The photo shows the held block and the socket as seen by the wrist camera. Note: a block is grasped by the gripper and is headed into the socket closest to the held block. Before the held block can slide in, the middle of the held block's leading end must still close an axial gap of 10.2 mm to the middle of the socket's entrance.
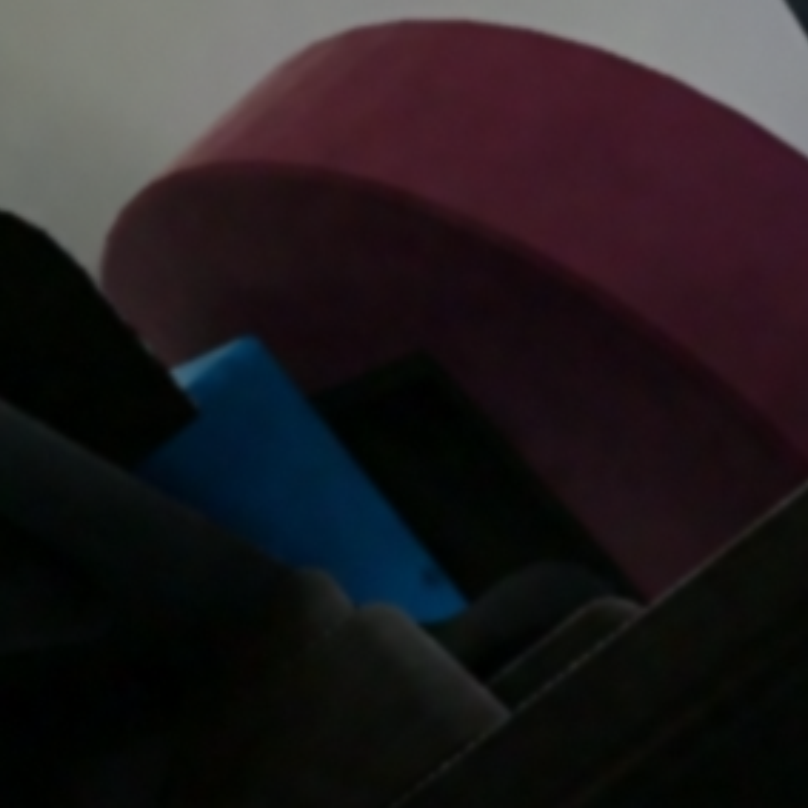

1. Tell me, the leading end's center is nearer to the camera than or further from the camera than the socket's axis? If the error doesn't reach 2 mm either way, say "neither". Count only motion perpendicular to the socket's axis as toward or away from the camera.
Nearer
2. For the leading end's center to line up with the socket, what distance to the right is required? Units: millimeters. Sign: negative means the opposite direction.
17
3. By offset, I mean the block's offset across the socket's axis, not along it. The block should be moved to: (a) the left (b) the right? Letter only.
b
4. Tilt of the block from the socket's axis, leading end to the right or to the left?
Right
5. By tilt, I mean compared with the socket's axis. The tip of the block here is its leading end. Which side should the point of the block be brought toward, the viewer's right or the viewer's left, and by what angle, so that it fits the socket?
The viewer's left, 7°
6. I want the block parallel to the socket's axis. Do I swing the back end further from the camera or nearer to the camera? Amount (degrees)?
Nearer, 7°
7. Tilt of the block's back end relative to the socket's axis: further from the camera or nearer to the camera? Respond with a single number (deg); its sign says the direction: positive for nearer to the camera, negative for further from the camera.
-7
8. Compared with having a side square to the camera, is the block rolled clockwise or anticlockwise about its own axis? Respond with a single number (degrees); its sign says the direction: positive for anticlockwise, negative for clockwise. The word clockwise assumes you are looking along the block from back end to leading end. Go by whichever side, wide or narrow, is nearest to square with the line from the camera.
-13
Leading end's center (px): (318, 511)
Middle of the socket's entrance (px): (453, 560)
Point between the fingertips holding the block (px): (150, 636)
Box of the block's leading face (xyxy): [148, 328, 534, 681]
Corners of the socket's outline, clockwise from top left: (239, 446), (429, 373), (718, 701), (470, 694)
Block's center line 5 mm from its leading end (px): (290, 537)
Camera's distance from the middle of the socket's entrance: 17.5 cm
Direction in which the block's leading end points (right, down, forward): [0.72, -0.64, 0.27]
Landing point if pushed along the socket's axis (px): (365, 457)
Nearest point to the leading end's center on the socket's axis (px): (409, 616)
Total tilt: 10°
